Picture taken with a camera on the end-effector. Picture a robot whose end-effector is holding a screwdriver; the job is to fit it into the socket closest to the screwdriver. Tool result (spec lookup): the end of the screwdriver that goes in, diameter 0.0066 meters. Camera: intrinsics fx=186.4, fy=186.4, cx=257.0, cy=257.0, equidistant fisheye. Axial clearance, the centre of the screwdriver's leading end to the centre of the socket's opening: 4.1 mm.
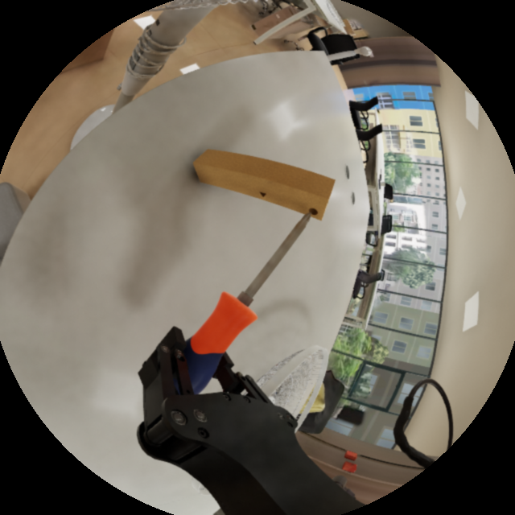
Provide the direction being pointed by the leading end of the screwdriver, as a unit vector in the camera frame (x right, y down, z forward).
[0.61, -0.77, 0.18]

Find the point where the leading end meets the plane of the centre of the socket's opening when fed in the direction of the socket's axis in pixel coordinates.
x=312, y=209

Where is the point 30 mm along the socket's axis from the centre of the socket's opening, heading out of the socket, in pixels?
x=300, y=241

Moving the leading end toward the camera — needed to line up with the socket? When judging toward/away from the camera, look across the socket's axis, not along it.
no

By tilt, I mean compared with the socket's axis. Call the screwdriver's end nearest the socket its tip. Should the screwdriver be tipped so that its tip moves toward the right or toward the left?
Its tip should move toward the left.

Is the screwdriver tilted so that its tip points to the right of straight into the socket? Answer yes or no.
yes

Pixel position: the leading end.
x=310, y=212

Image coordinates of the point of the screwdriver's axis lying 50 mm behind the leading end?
x=271, y=265

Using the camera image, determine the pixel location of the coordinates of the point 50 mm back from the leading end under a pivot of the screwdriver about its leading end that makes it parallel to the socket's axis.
x=284, y=269

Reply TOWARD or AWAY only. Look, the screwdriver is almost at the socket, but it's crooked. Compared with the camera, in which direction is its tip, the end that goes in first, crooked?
TOWARD

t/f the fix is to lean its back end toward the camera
true
